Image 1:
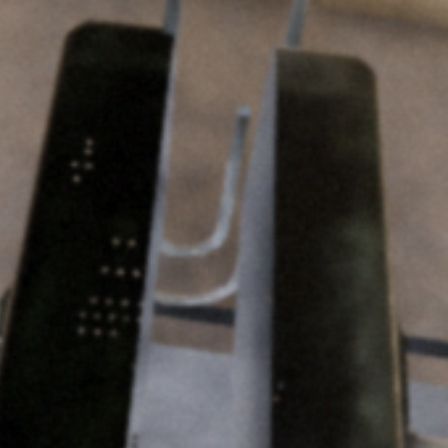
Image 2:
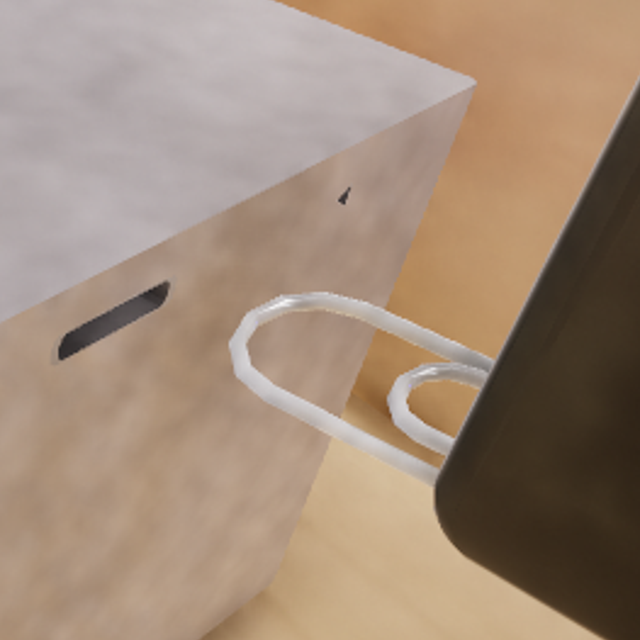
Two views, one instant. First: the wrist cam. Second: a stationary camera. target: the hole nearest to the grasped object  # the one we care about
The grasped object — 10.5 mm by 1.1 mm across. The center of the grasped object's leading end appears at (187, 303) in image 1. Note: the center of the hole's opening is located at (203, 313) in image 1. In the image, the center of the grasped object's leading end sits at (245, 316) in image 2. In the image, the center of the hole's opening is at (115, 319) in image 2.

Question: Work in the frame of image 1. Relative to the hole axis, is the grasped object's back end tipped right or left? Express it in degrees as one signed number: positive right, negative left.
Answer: -0.6
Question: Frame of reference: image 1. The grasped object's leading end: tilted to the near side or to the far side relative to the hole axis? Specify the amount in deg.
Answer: Far side, 2.4°
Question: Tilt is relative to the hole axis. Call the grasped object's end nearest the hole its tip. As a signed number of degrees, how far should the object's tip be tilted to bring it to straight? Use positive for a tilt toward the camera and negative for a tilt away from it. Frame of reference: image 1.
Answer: +2.4°
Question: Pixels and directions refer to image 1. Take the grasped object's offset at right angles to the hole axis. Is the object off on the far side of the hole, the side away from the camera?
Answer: No
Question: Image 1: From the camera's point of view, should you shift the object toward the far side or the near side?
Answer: The far side
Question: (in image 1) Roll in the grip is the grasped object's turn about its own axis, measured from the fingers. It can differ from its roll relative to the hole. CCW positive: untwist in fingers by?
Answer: -8.4°
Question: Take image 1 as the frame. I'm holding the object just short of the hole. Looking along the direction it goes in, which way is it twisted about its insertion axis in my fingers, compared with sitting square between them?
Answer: Counterclockwise
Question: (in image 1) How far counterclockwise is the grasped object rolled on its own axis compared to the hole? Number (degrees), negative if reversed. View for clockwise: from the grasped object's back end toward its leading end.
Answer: 11.9
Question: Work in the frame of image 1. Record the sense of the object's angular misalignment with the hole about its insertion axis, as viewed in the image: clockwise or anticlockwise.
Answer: anticlockwise
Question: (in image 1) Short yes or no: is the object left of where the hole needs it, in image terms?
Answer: Yes
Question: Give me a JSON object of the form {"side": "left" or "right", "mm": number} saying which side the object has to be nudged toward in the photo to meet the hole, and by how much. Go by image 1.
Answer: {"side": "right", "mm": 1.9}
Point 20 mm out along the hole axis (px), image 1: (223, 211)
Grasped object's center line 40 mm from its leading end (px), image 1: (225, 21)
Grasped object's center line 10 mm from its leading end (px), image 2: (386, 384)
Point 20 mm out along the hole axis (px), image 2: (372, 467)
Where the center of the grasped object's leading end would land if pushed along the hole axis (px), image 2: (145, 262)
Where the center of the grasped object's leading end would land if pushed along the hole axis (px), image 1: (181, 339)
